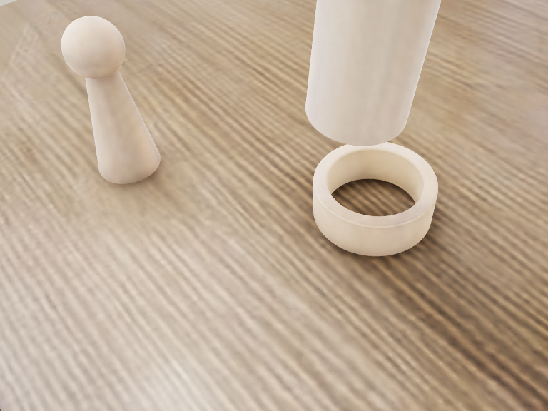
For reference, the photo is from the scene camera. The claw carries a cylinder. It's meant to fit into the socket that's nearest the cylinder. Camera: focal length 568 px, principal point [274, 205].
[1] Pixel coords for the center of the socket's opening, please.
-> [375, 179]
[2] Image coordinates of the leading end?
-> [355, 112]
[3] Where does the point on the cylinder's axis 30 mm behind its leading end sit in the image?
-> [374, 17]
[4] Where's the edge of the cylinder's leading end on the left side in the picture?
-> [305, 105]
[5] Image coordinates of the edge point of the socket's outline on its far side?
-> [377, 148]
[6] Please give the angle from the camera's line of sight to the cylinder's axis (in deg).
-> 51.4 degrees
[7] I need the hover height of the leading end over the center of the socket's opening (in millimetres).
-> 30 mm
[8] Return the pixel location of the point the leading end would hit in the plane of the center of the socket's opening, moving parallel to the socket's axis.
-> [350, 186]
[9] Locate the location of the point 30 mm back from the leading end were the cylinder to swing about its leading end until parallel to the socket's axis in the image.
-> [362, 15]
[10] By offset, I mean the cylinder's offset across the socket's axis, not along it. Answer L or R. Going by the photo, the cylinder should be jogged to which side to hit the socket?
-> R
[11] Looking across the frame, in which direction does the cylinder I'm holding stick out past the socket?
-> To the left.
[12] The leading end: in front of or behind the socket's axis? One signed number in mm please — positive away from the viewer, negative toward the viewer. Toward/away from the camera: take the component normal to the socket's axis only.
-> -4
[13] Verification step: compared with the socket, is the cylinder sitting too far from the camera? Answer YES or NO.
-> NO
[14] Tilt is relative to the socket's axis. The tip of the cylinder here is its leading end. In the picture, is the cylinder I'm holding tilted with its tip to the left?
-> Yes
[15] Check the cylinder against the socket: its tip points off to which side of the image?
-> Left
